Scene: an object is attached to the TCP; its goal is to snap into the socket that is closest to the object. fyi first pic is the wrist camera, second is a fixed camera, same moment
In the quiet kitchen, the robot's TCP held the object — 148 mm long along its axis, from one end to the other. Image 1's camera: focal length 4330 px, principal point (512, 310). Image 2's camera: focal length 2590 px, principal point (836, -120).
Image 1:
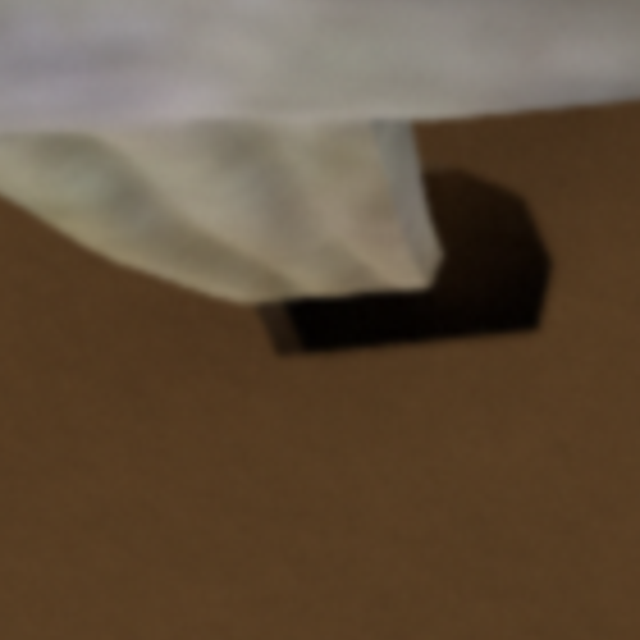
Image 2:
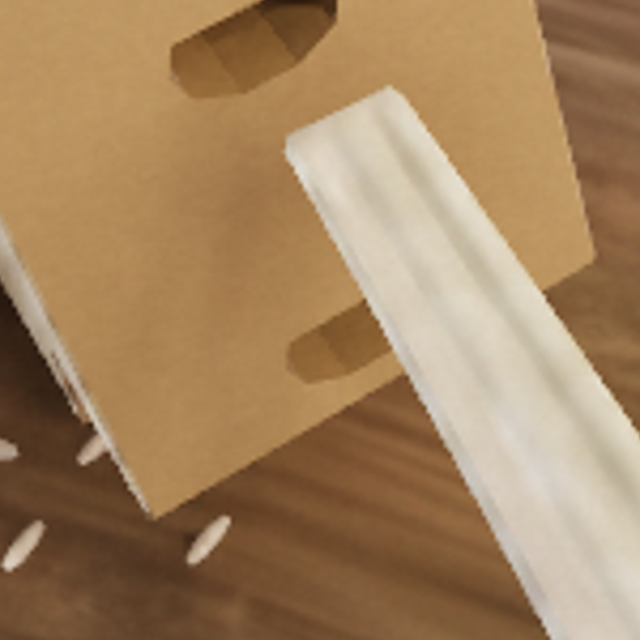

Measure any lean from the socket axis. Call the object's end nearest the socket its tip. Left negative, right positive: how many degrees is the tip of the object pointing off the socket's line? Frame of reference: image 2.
3°
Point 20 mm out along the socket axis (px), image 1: (351, 246)
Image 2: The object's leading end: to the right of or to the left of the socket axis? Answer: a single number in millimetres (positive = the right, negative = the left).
1.7
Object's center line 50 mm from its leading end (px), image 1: (241, 193)
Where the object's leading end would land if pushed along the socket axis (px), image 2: (275, 31)
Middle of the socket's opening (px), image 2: (258, 44)
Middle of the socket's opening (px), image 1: (398, 254)
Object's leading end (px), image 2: (343, 123)
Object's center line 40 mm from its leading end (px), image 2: (578, 500)
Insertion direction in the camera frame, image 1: [0.08, 0.01, 1.00]
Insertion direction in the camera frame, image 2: [-0.57, -0.55, 0.61]
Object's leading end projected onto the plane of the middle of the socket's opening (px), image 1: (365, 264)
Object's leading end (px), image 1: (336, 260)
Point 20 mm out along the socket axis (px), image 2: (370, 198)
